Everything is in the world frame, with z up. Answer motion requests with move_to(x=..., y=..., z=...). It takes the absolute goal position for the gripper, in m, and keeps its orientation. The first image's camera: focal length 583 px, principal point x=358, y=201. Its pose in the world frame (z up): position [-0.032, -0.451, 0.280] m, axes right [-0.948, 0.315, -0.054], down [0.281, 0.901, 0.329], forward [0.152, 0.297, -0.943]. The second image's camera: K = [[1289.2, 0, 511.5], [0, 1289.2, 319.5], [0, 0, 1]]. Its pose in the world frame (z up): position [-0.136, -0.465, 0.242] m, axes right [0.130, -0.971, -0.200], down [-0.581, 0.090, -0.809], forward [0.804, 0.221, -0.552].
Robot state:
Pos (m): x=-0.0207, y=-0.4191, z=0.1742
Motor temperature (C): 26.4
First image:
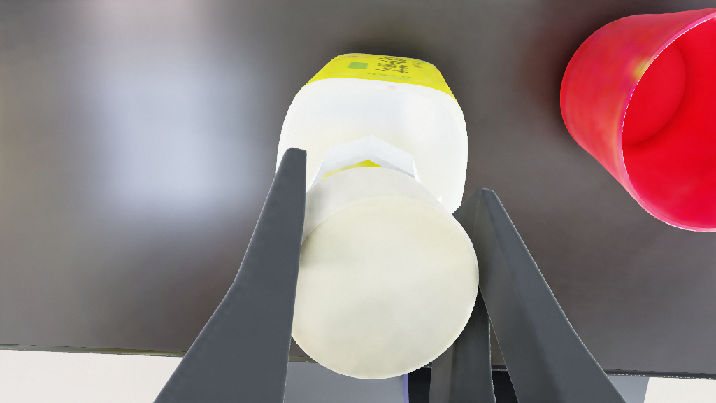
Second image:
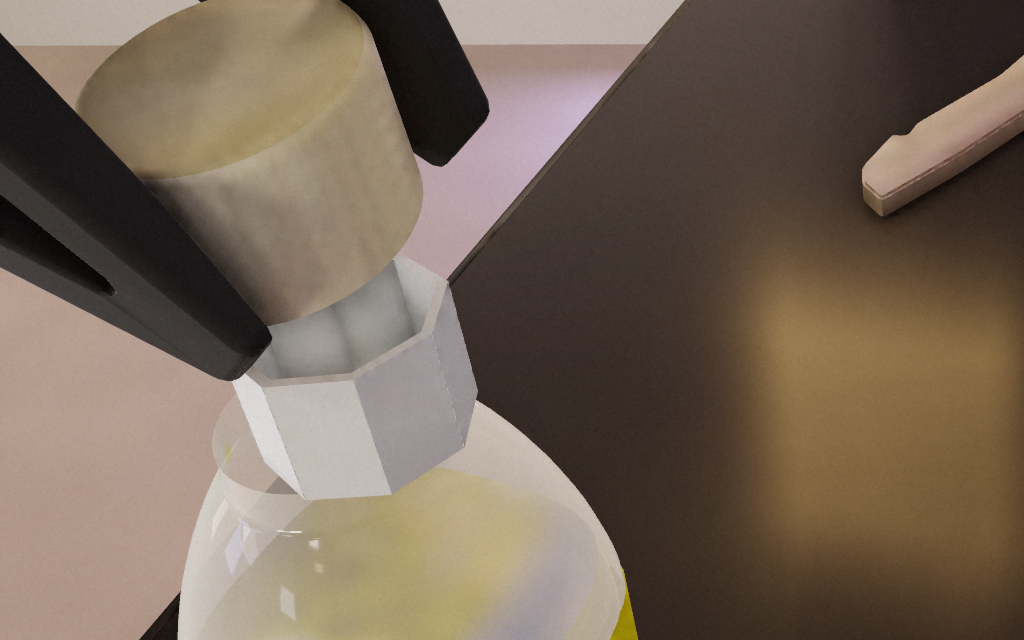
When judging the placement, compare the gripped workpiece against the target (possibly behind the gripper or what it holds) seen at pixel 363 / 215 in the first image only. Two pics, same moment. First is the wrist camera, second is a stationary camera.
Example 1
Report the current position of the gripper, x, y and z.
x=-0.0207, y=-0.4191, z=0.1742

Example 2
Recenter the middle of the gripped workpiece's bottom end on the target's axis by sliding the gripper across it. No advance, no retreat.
move_to(x=-0.0202, y=-0.4214, z=0.1742)

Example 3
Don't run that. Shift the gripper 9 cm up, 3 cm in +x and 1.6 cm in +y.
move_to(x=0.0093, y=-0.4031, z=0.2642)
